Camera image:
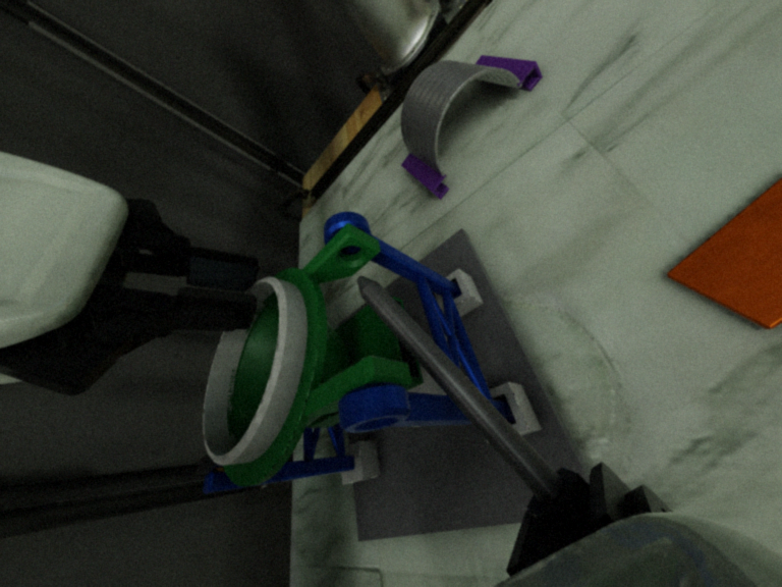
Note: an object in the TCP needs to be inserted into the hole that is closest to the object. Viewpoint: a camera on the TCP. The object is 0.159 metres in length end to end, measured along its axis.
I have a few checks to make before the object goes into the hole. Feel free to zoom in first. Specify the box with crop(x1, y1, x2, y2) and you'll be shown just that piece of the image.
crop(330, 200, 440, 310)
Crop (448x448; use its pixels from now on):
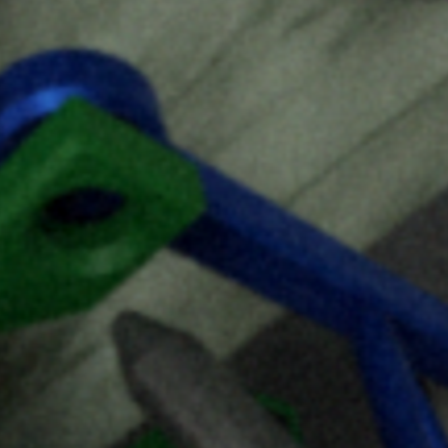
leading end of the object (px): (121, 319)
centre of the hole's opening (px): (89, 232)
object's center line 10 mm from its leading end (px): (165, 369)
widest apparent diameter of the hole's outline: 117 px
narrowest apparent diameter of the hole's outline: 80 px
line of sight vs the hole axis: 47°
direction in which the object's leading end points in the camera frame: [-0.64, -0.68, 0.37]
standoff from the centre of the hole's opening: 12.1 mm
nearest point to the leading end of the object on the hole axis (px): (99, 298)
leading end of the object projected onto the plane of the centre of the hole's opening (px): (110, 254)
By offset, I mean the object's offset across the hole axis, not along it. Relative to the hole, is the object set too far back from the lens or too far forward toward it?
Too far back from the lens, 5.1 mm.
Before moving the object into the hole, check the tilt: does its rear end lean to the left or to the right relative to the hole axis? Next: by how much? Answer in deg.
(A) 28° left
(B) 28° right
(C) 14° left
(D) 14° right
B
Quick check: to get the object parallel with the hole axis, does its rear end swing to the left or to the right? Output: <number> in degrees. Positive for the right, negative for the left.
-28
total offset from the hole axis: 5.6 mm
